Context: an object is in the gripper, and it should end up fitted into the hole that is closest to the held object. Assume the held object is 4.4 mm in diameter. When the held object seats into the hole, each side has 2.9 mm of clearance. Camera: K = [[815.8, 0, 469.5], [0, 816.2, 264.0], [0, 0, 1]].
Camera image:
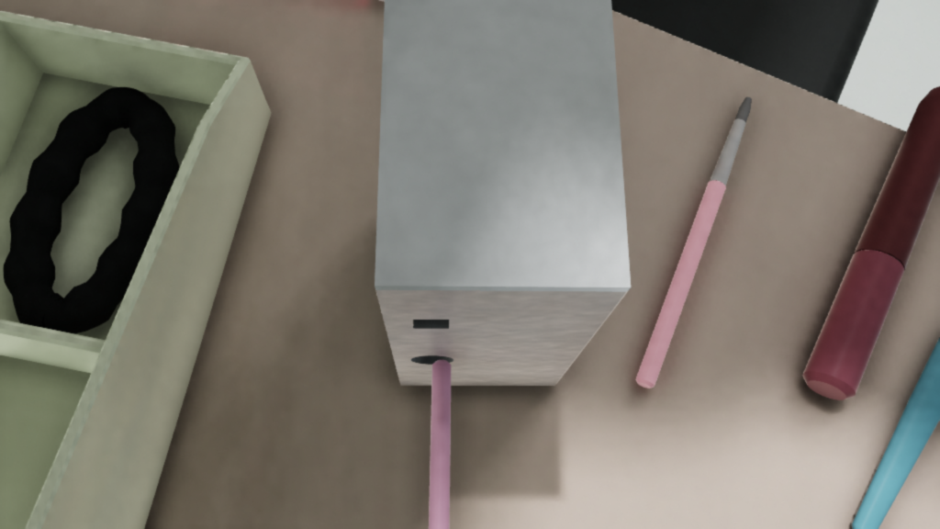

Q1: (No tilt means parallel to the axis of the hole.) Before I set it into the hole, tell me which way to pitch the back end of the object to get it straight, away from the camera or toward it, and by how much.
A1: Away from the camera by 10.2°
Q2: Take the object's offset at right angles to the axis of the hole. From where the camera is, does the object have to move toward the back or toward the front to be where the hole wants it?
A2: back
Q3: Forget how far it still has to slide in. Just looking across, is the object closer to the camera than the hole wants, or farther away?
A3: closer
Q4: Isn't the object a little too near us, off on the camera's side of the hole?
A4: Yes
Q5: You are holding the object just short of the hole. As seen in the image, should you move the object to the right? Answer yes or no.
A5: No
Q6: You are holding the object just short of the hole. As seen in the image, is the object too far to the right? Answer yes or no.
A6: Yes
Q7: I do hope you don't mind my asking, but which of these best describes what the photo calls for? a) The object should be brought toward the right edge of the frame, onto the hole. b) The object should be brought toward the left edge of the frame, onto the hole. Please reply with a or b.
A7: b
